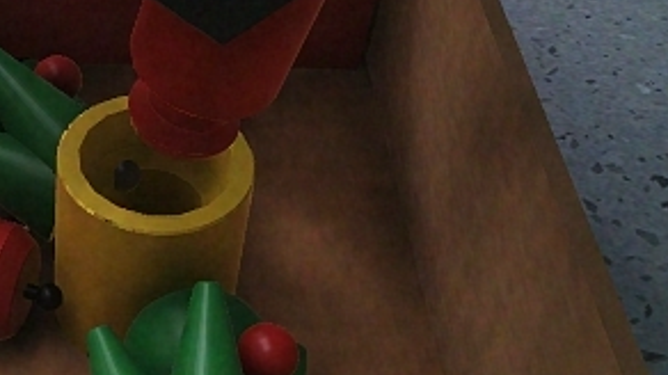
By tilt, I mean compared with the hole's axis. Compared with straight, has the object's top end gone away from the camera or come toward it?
Toward
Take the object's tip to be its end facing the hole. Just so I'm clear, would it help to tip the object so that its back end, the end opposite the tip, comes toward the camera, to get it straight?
No
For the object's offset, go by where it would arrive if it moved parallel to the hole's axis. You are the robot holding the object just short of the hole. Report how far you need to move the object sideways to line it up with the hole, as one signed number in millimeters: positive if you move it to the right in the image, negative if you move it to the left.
-2 mm
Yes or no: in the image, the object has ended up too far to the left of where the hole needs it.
No
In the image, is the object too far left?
No
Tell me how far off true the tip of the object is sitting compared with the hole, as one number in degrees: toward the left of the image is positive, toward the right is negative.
11°
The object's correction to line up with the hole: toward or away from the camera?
Away
